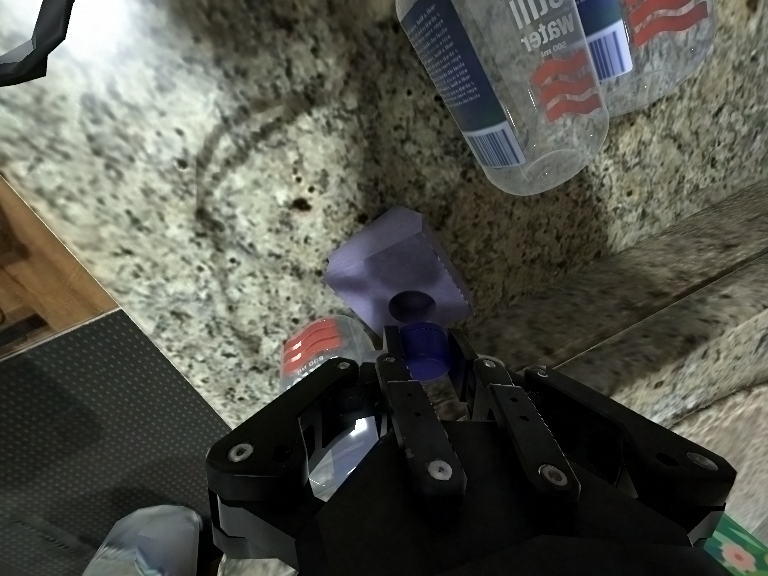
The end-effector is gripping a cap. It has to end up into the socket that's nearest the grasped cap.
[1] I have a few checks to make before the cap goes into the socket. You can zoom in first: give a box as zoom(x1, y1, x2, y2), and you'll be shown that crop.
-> zoom(360, 230, 510, 380)
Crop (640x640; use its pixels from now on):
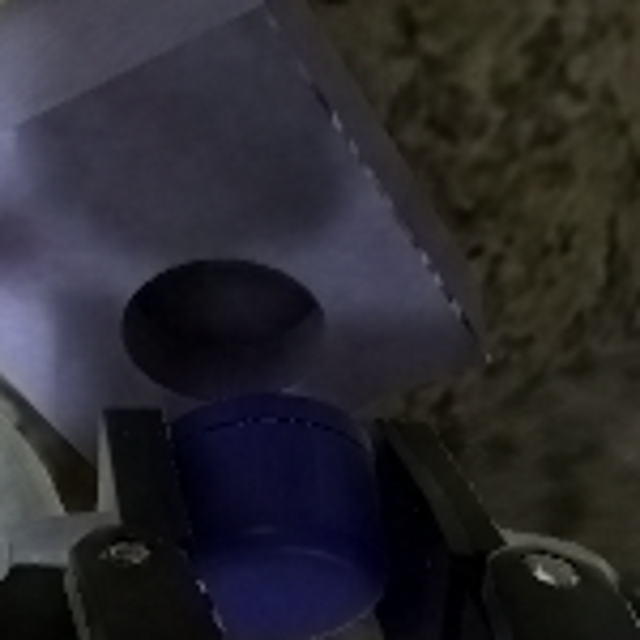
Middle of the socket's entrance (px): (223, 334)
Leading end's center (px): (259, 458)
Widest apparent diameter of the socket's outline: 206 px
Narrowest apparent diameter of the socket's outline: 142 px
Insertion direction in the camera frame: [0.08, -0.67, 0.74]
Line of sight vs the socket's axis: 46 degrees
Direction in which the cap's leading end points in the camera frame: [0.01, -0.72, 0.69]
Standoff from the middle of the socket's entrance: 31.6 mm
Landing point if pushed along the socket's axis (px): (258, 291)
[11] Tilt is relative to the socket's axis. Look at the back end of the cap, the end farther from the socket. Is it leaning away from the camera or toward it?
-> Away
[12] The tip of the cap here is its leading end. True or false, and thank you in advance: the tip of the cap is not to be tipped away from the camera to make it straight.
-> False
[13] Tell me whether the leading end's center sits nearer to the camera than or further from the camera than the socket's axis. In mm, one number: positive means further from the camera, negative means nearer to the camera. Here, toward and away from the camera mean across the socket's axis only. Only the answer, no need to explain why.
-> -9.4
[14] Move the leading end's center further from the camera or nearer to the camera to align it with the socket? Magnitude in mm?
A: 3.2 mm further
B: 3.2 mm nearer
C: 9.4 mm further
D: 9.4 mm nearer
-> C
